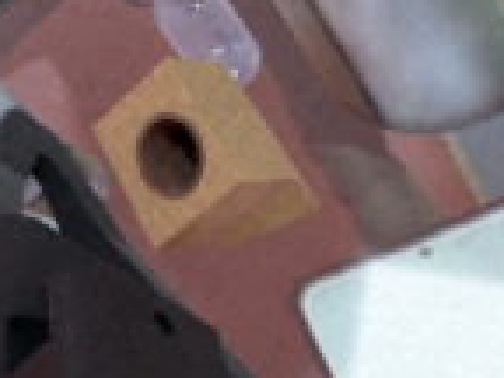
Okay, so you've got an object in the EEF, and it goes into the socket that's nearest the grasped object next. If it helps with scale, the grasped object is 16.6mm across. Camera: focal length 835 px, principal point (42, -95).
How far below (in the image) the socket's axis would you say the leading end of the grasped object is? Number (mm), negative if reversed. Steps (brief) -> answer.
Leading end at (79, 188), socket at (169, 154)
Gap along the axis ≈ 35.4 mm
Pushed straight in, it lands at (167, 182)
Its miss has a component of 27.2 px down in the image
Scale that way ≈ 3.93 px/mm
Offset = 27.2 / 3.93 = 6.9 mm
So: 6.9
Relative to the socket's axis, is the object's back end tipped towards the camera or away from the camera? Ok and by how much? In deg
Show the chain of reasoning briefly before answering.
Leading end at (79, 188)
10 mm back along its center line: (53, 179)
If it were straight, that would be at (50, 190)
The difference has a component of 2.6 px towards the camera
At about 3.18 px/mm, that's 2.6 / 3.18 = 0.8 mm
Its back end leans asin(0.8 / 10) = 5° that way, so its leading end points away from the camera
So: 5 deg towards
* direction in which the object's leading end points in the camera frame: [0.62, 0.43, 0.65]
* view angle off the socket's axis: 36 deg
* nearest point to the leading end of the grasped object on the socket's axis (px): (82, 157)
